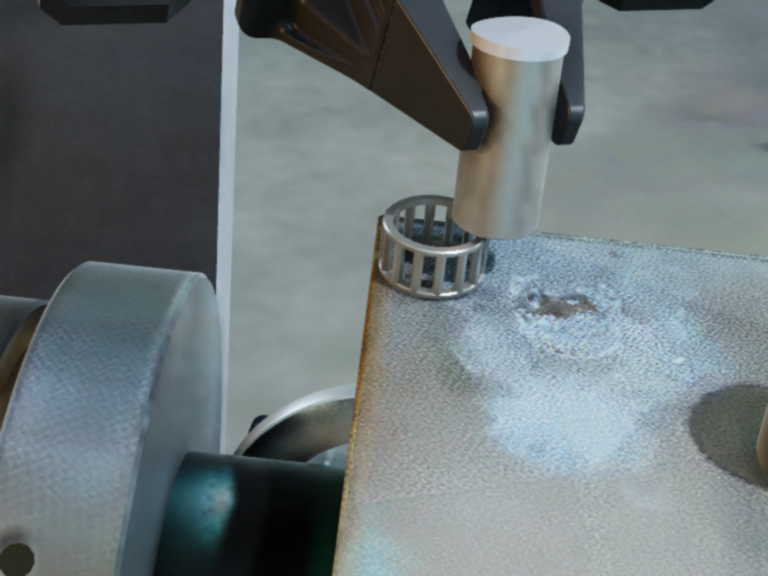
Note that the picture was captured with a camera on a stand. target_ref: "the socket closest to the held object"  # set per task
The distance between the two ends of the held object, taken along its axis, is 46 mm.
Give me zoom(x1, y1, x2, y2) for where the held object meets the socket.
zoom(330, 0, 680, 350)
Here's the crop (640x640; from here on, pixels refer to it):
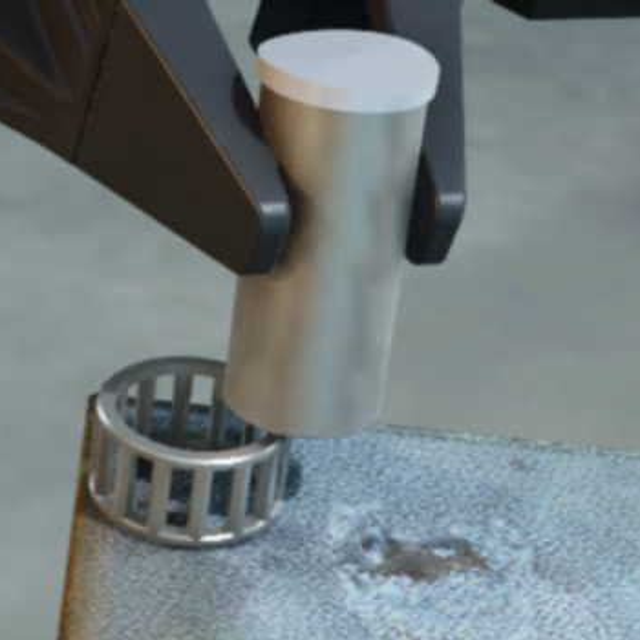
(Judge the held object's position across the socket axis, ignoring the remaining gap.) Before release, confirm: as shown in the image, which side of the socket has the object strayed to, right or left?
Right
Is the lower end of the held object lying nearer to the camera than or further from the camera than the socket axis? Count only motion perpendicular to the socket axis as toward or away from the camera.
further
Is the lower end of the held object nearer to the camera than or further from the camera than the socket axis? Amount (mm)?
further, 1.7 mm
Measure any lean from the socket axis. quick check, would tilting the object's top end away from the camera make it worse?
yes
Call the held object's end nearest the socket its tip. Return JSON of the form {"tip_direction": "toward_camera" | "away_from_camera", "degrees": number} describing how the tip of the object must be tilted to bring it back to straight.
{"tip_direction": "away_from_camera", "degrees": 6}
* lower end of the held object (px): (300, 405)
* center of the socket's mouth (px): (195, 407)
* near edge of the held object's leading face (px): (297, 440)
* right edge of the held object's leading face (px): (379, 415)
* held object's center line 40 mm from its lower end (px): (342, 104)
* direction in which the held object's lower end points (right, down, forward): [-0.09, 0.87, 0.48]
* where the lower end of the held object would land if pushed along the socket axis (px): (299, 413)
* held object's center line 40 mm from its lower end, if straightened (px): (341, 118)
